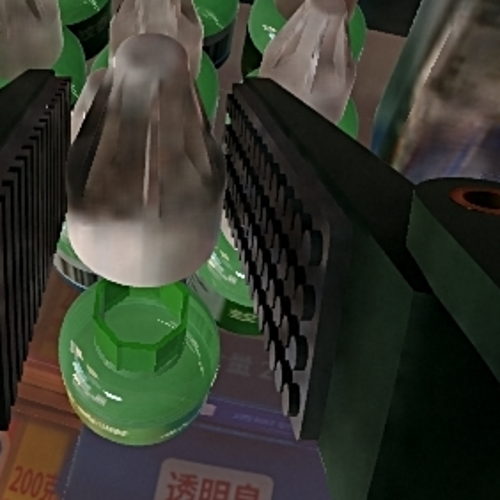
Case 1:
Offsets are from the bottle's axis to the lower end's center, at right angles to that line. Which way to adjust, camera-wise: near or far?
Near.
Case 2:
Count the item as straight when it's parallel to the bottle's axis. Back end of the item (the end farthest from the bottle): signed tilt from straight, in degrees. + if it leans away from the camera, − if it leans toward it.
8°
